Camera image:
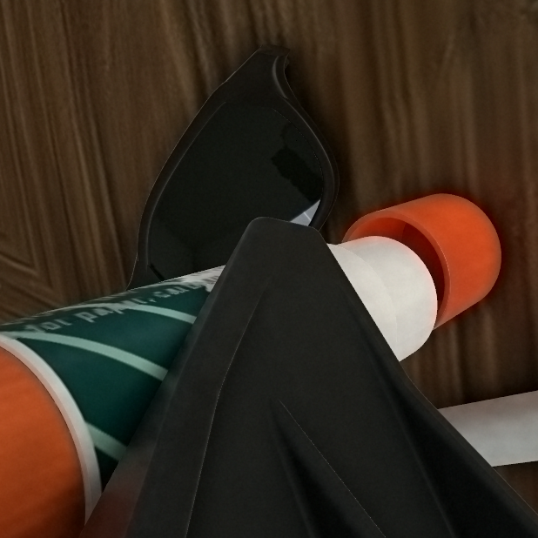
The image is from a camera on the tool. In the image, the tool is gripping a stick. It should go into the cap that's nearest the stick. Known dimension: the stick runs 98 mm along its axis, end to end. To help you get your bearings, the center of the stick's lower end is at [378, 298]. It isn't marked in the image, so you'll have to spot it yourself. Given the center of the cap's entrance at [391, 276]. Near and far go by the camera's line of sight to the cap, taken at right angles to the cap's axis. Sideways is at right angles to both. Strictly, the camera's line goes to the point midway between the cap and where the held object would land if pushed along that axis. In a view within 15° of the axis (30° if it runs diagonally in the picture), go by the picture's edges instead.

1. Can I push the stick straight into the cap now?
Not yet. Tilt the stick's tail end 7° to the far side, pivoting on its leading end. Shift the stick 3 mm toward the top of the picture and 3 mm to the far side. Then push it straight in.
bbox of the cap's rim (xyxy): [341, 217, 444, 335]
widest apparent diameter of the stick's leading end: 127 px
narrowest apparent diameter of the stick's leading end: 109 px
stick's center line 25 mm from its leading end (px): [306, 330]
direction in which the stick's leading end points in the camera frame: [0.47, -0.14, 0.87]
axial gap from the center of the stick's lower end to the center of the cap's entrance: 11 mm
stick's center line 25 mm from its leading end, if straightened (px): [294, 339]
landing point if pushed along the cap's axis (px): [408, 284]
